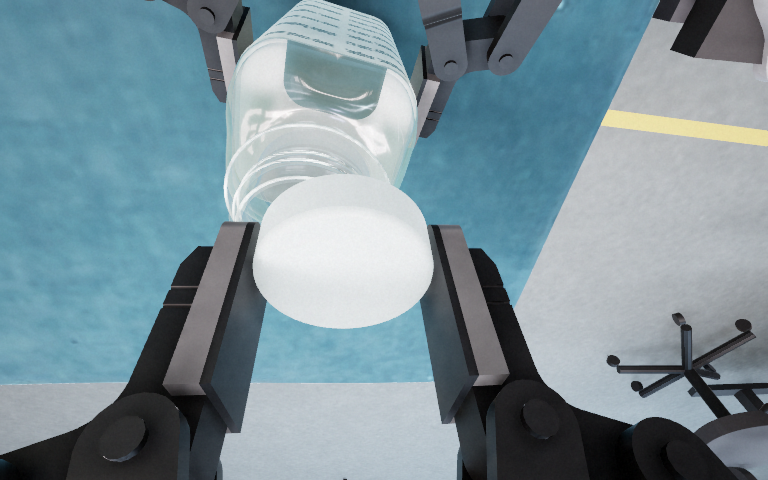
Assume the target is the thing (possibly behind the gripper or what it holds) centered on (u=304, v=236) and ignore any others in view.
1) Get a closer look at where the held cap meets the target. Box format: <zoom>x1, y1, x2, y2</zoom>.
<zoom>190, 110, 530, 450</zoom>
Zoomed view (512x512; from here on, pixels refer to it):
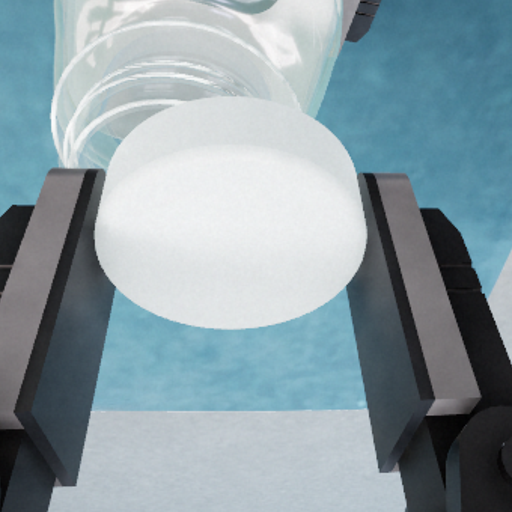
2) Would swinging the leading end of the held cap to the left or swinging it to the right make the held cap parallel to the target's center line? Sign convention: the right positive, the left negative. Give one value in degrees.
1
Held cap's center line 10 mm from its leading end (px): (233, 248)
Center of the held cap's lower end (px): (234, 200)
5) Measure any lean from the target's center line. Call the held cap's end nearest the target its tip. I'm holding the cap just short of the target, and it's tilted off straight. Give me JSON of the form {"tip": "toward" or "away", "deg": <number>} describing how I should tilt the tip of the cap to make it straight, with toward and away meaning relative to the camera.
{"tip": "away", "deg": 5}
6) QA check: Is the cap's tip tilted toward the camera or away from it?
The tip is tilted 5° toward the camera.
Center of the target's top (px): (172, 190)
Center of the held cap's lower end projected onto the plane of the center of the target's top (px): (234, 193)
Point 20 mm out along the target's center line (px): (155, 285)
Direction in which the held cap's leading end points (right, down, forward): [-0.07, -0.69, 0.72]
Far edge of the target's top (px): (168, 262)
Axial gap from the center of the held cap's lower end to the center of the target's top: 1.7 mm
